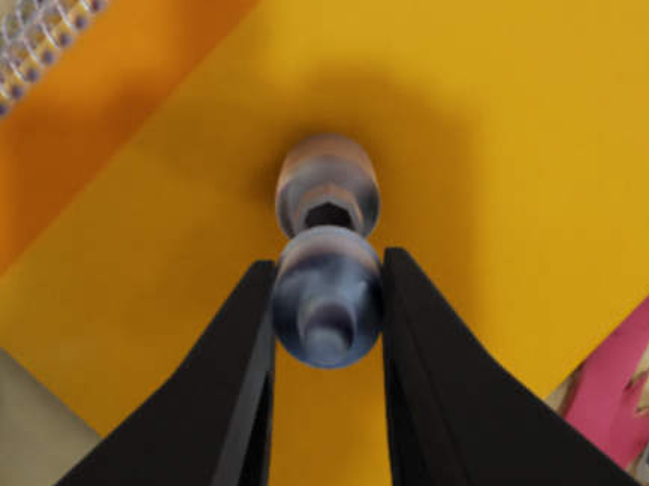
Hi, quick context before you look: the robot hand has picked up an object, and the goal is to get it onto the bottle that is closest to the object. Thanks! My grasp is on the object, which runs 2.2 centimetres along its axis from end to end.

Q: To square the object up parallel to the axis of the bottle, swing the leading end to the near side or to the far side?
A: near side
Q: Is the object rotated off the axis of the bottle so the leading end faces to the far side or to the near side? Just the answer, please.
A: far side
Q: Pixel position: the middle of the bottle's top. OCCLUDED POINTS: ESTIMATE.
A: [328, 228]
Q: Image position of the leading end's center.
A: [330, 280]
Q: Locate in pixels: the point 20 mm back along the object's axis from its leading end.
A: [328, 336]
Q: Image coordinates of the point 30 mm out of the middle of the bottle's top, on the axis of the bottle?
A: [327, 295]
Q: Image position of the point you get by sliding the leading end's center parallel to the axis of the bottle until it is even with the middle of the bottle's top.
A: [330, 230]
